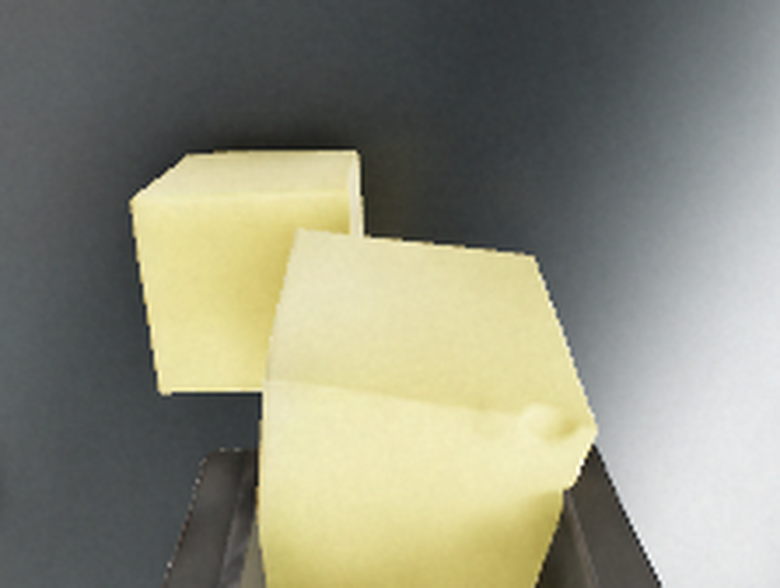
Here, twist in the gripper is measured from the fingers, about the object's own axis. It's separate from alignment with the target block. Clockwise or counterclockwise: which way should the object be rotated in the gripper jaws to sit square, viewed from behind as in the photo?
Counterclockwise
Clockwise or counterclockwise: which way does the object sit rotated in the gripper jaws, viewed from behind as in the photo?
Clockwise
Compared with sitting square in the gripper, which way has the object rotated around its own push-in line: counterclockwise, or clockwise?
It has rotated clockwise, by 9.7 degrees.
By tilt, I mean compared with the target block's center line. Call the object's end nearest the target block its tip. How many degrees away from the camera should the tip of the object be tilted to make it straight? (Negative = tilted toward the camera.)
11.7°
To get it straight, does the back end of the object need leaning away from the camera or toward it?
Toward the camera
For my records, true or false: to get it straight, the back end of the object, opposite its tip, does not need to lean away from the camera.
True
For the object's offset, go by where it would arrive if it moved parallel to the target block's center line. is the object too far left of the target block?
no
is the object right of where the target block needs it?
yes
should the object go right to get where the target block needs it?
no
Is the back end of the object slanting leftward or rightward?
It slants rightward.
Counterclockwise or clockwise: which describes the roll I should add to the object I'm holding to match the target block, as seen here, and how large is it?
Counterclockwise, 8.6°.
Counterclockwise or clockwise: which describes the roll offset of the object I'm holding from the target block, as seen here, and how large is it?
Clockwise, 8.6°.
